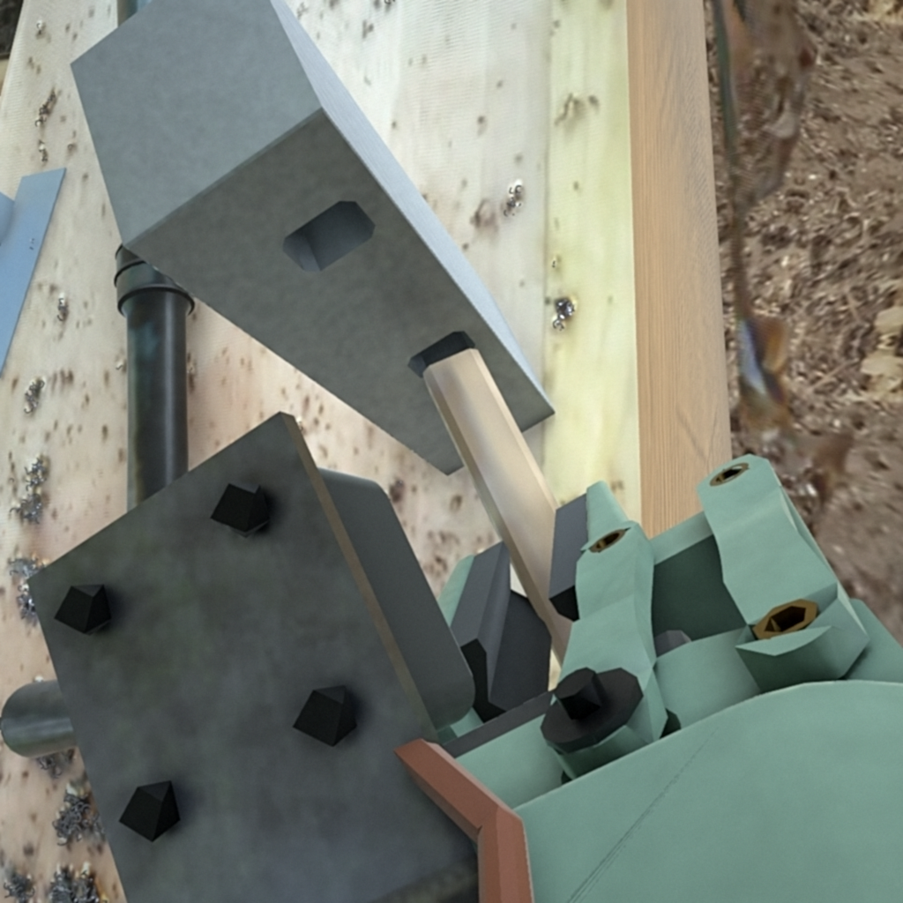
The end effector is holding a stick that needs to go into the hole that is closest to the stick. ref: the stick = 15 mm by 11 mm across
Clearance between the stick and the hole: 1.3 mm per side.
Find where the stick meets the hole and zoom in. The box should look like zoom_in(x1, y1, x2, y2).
zoom_in(300, 270, 600, 570)
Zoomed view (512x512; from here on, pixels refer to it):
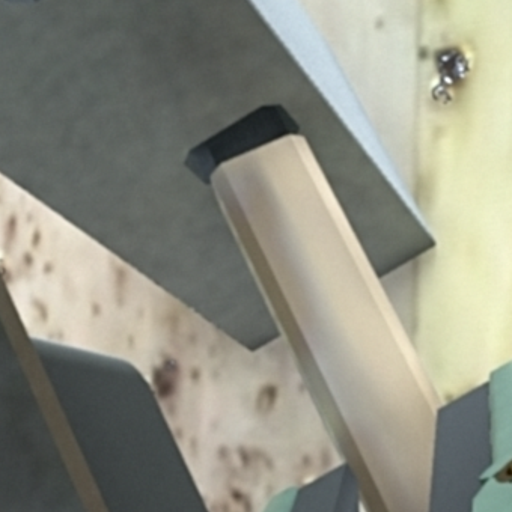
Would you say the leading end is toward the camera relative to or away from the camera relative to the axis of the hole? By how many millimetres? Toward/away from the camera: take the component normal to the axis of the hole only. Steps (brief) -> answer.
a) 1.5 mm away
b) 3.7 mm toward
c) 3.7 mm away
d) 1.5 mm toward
Leading end at (259, 168), hole at (242, 145)
Gap along the axis ≈ 7.2 mm
Pushed straight in, it lands at (241, 131)
Its miss has a component of 12.8 px toward the camera
Scale that way ≈ 3.48 px/mm
Offset = 12.8 / 3.48 = 3.7 mm
Final answer: b
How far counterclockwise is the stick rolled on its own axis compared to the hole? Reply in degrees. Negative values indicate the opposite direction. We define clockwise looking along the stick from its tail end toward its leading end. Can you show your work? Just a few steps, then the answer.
Across its leading end, its midline runs from (213, 187) to (305, 148)
Matched to the hole, that would run from (217, 194) to (302, 142)
So it's rolled about 16° clockwise
Final answer: -16
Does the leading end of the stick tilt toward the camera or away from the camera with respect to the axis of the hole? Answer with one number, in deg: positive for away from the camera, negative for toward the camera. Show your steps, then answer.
Leading end at (259, 168)
50 mm back along its center line: (403, 457)
If it were straight, that would be at (401, 457)
The difference has a component of 0.7 px away from the camera
At about 2.25 px/mm, that's 0.7 / 2.25 = 0.3 mm
Its tail end leans asin(0.3 / 50) = 0° that way
Final answer: 0
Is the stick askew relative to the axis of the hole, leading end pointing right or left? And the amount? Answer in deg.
0°
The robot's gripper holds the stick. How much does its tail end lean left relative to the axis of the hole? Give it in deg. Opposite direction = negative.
0
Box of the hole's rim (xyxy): [176, 97, 305, 190]
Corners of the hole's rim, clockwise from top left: (176, 157), (275, 97), (305, 133), (211, 190)
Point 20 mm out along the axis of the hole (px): (293, 249)
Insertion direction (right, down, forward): [-0.38, -0.82, 0.43]
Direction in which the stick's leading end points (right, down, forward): [-0.39, -0.82, 0.42]
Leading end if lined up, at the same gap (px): (260, 181)
